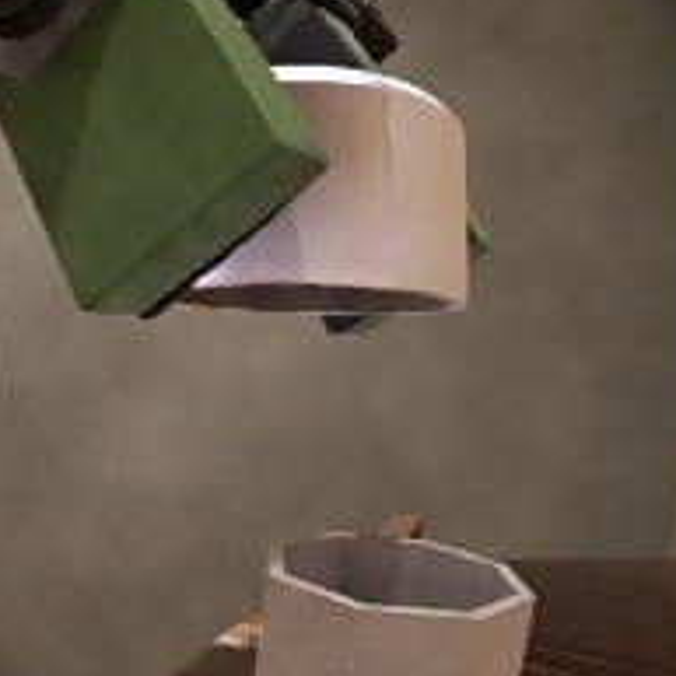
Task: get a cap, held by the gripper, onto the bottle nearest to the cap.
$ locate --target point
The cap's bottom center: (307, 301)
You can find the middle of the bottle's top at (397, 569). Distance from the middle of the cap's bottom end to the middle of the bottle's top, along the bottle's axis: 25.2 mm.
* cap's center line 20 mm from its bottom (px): (306, 119)
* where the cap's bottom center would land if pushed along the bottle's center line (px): (289, 535)
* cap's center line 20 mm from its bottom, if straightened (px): (316, 117)

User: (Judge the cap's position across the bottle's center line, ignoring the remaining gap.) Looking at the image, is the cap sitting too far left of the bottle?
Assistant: Yes

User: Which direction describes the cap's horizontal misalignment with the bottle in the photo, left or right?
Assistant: Left

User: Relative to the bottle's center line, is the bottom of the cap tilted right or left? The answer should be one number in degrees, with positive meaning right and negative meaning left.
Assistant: 3

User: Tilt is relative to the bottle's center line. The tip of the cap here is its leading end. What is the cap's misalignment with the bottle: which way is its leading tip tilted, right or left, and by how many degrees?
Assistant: Right, 3 degrees

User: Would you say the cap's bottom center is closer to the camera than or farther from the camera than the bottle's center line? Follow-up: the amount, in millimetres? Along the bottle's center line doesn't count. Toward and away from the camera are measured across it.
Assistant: farther, 8.2 mm

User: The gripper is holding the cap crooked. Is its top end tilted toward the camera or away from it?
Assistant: away

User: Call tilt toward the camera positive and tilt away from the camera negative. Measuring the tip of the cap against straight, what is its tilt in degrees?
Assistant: +3°
